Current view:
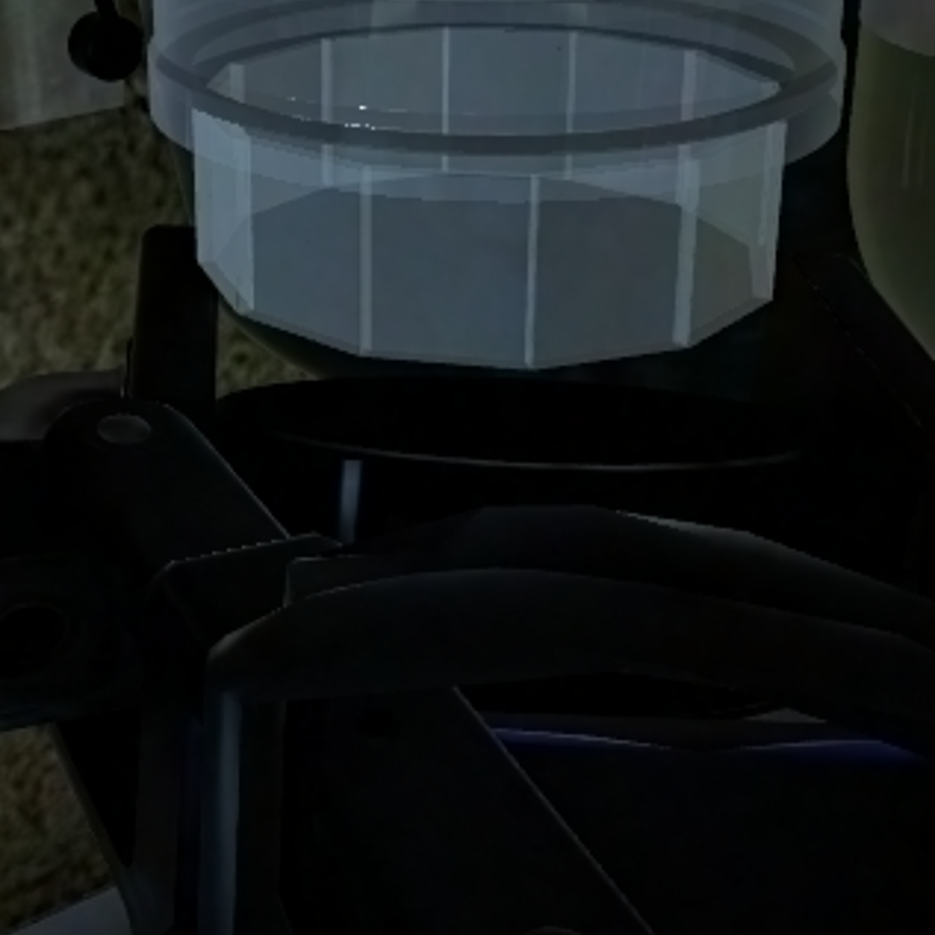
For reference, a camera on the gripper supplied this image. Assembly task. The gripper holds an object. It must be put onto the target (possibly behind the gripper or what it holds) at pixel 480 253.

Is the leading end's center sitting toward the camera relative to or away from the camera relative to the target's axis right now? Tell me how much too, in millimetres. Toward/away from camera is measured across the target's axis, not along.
0.5 mm toward
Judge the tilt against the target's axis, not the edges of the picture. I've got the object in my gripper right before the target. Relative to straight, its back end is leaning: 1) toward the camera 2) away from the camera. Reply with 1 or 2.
1
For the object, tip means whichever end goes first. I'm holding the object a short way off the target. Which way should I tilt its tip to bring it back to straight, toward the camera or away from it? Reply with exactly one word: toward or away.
toward
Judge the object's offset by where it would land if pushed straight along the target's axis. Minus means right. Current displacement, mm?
-3.5 mm
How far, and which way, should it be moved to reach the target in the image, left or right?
3.5 mm left
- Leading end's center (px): [515, 414]
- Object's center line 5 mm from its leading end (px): [514, 470]
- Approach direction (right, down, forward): [-0.03, -0.95, -0.32]
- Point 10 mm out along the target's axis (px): [477, 359]
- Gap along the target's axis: 15.0 mm
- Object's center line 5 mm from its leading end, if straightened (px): [514, 464]
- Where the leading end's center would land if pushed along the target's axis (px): [520, 256]
